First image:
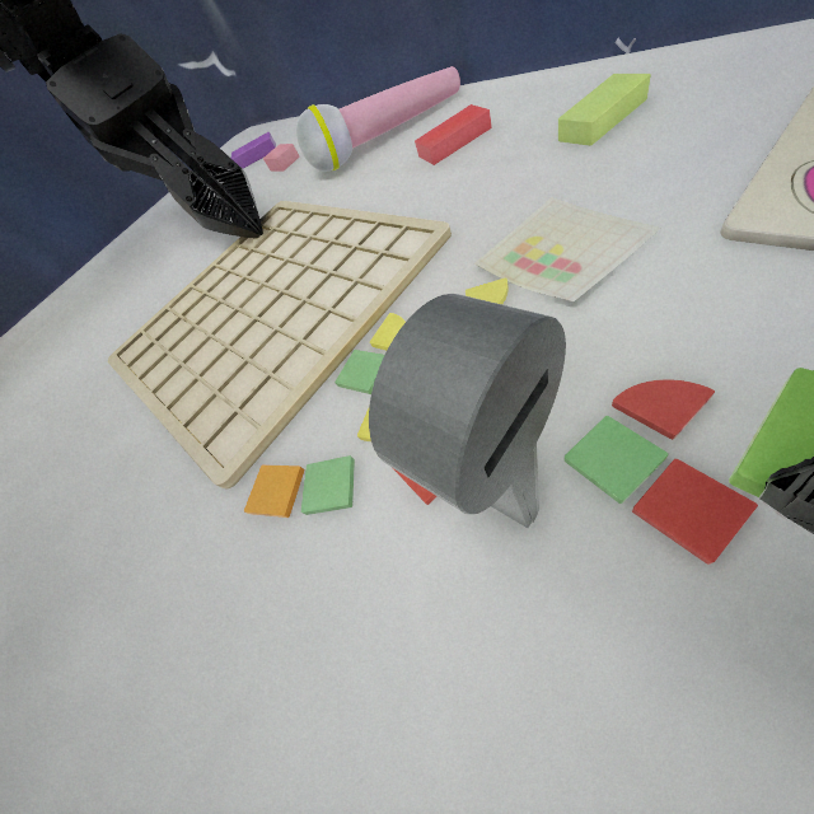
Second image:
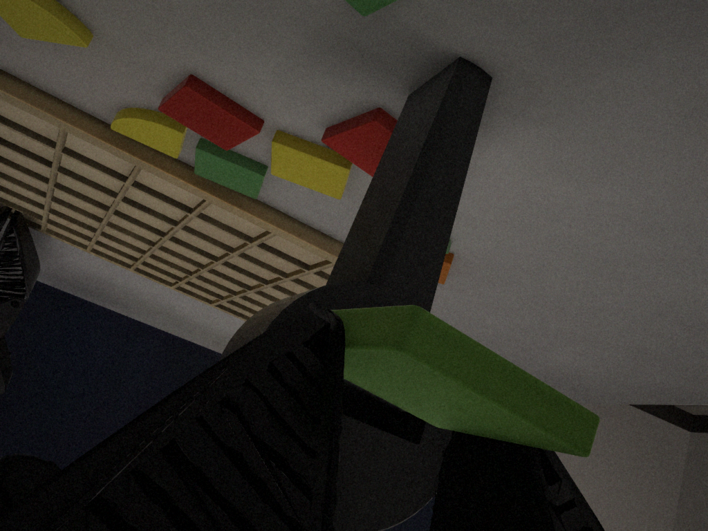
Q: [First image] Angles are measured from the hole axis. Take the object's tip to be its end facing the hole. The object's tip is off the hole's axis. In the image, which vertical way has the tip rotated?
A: Up
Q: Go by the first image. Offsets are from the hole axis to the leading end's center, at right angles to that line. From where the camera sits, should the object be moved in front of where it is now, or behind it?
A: in front
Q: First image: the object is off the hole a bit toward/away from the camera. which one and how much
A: away, 8 mm
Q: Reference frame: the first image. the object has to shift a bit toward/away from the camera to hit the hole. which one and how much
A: toward, 8 mm
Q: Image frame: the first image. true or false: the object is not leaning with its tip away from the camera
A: false
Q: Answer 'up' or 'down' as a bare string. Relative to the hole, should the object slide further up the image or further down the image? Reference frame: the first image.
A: down
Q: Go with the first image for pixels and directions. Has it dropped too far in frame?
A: No
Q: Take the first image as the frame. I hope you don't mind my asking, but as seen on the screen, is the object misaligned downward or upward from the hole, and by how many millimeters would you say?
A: Upward, 16 mm
